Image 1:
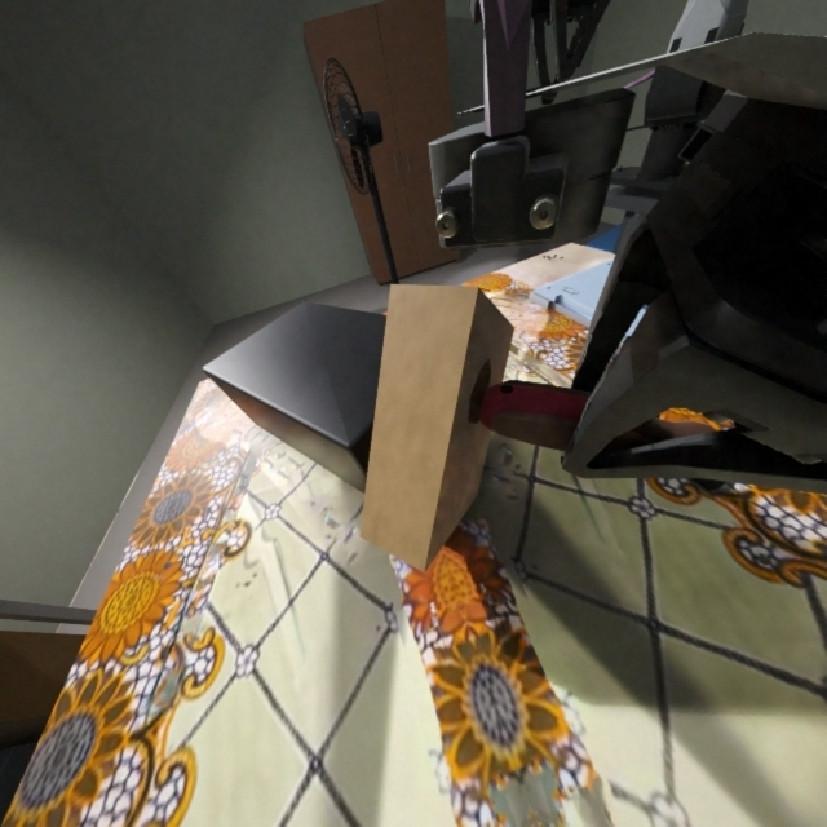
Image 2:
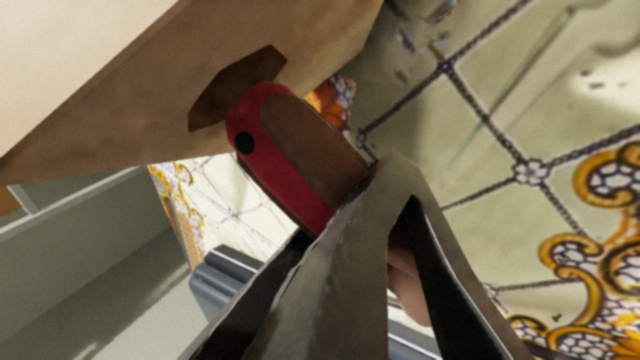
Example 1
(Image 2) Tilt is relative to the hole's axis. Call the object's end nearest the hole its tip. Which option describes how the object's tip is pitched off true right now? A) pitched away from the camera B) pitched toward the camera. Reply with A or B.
A
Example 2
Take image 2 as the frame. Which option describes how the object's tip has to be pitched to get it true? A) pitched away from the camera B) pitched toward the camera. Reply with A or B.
B
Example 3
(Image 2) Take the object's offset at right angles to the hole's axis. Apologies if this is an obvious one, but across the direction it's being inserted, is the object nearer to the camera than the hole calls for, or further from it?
further
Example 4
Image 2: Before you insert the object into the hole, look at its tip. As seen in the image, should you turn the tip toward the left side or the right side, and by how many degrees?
The right side, 6 degrees
